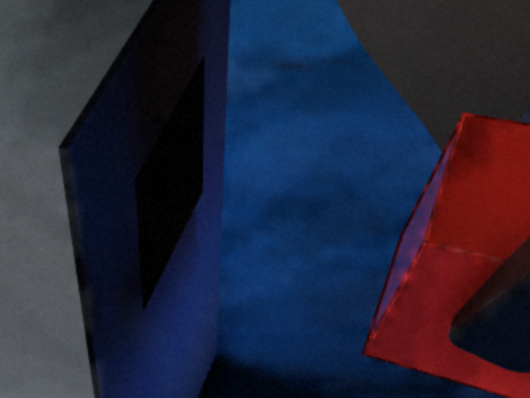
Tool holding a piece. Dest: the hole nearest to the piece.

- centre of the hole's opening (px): (173, 186)
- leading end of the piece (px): (410, 237)
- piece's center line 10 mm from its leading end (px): (484, 254)
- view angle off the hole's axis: 76°
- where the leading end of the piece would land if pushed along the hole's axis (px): (200, 208)
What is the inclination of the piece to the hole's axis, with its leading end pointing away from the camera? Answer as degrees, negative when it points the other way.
-5
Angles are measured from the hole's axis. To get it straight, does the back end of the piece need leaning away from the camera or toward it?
Toward the camera
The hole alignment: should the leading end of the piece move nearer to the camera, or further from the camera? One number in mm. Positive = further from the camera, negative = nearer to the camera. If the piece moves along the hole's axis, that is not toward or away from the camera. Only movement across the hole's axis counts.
-21.8
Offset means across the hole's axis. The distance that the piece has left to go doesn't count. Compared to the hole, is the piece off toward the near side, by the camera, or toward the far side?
Toward the far side, 21.8 mm.
